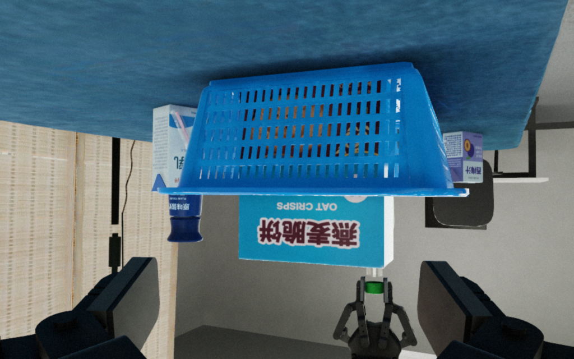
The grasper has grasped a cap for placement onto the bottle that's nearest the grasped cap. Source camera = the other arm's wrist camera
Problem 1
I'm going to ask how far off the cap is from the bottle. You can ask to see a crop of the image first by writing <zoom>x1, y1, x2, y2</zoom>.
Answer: <zoom>340, 250, 440, 350</zoom>
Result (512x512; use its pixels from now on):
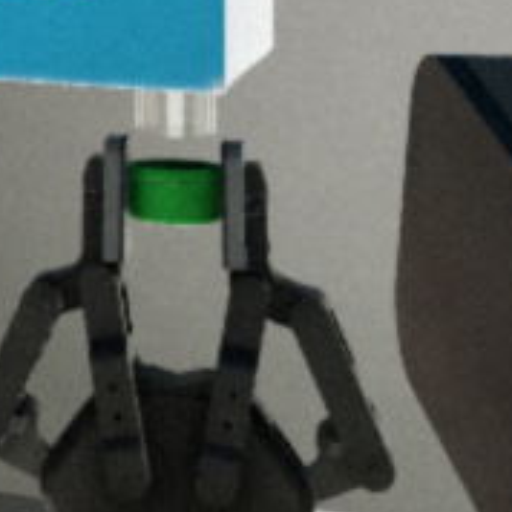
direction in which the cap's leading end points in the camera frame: [0.01, -0.99, 0.10]
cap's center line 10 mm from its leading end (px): [175, 196]
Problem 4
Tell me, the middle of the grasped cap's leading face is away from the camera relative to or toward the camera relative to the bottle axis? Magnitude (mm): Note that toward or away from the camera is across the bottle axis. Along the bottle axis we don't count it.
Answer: Hard to tell from this view: somewhere between 14.0 mm toward and 7.0 mm away. A closer look or another angle would help.
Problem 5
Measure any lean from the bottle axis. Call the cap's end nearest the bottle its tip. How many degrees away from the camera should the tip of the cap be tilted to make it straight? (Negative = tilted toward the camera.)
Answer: -4°
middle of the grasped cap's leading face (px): [175, 164]
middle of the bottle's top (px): [175, 130]
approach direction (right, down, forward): [0.01, -1.00, 0.03]
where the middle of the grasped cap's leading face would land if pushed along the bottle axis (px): [175, 129]
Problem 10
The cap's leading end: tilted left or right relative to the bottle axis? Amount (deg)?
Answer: left, 1°
